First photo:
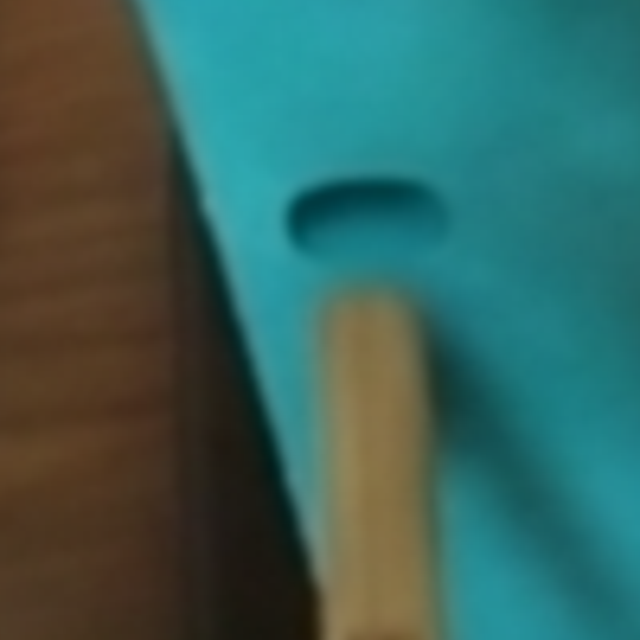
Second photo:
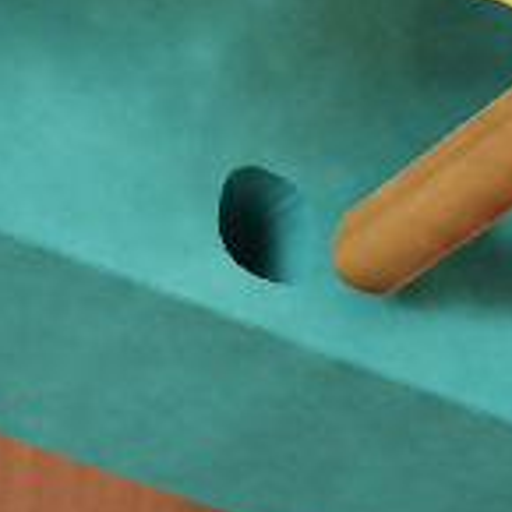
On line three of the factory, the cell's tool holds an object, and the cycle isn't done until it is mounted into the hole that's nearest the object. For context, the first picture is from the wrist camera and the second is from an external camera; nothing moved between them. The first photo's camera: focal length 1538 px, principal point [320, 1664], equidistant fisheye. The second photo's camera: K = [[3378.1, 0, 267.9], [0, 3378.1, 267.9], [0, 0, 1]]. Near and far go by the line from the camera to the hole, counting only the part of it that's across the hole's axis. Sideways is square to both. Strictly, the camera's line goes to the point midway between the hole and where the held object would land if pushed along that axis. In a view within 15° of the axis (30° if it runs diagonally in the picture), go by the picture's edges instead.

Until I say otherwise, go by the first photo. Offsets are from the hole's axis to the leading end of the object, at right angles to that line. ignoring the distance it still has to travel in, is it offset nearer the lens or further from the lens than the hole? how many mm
further from the lens, 9 mm

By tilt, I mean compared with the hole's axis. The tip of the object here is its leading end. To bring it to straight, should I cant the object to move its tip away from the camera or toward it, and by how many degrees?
Tip toward the camera, 3°

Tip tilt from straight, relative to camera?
3° away from the camera.
